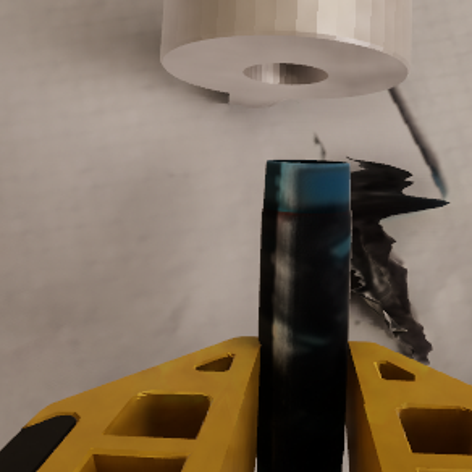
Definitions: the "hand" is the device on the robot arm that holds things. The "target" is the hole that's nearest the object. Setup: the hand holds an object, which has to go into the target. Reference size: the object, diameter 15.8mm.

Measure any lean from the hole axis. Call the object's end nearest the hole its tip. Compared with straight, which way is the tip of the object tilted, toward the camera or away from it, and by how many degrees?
Toward the camera, 7°
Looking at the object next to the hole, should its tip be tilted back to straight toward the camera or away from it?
Its tip should be tilted back away from the camera.
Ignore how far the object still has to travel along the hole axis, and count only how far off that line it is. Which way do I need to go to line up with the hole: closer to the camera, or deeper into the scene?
Deeper into the scene.
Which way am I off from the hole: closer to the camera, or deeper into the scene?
Closer to the camera.
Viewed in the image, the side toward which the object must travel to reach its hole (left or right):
Left
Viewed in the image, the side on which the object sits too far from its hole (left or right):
Right
